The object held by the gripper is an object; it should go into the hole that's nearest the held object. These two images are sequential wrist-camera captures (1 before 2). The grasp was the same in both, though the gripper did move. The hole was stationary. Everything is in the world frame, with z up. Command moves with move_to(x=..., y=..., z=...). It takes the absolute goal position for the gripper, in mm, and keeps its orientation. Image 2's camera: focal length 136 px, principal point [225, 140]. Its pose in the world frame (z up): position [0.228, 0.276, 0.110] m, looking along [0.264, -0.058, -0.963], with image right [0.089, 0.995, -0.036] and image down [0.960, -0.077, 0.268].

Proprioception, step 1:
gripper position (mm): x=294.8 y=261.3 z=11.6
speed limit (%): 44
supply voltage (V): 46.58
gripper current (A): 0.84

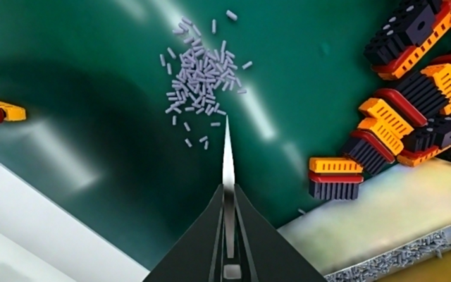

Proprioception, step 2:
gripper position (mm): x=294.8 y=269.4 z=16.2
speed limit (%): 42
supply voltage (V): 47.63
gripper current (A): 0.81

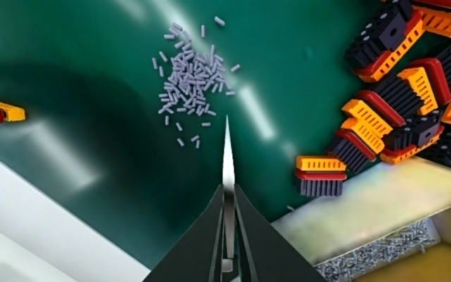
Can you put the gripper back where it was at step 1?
move_to(x=294.8, y=261.3, z=11.6)
